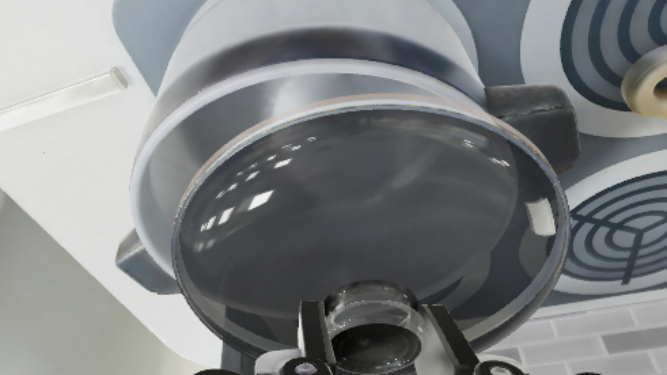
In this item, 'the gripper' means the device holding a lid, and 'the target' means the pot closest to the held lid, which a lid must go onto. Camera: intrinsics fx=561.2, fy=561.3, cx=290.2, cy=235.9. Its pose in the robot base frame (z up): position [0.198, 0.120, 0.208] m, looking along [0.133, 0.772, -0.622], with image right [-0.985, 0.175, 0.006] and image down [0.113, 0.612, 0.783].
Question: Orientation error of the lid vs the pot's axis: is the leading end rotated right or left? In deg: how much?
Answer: Right, 0.4 deg
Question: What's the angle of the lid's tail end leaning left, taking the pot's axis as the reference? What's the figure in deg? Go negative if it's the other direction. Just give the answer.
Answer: 0.4
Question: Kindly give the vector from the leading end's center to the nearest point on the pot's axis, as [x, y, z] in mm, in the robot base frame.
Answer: [12.5, -8.2, 0.0]
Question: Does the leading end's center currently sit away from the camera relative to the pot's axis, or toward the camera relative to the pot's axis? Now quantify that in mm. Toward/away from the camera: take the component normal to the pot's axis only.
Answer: Away, 7.5 mm
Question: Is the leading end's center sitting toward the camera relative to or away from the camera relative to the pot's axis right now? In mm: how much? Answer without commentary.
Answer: Away, 7.5 mm
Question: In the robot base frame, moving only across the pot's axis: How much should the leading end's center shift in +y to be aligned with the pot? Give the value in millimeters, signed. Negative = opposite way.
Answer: -8.2
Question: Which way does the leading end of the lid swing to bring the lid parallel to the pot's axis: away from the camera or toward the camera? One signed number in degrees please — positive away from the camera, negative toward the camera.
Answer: -4.5
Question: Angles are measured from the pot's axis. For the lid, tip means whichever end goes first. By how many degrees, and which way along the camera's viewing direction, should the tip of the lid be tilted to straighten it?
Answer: 4.5° toward the camera
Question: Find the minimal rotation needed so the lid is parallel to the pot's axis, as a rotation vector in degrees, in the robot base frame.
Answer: [-5, 0, 0]
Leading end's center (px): (364, 256)
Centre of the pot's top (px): (322, 226)
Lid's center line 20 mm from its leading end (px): (369, 306)
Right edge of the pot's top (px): (516, 210)
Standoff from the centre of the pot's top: 8.1 mm
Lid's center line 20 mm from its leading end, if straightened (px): (369, 309)
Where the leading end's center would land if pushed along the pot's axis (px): (362, 237)
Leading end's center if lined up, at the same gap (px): (323, 246)
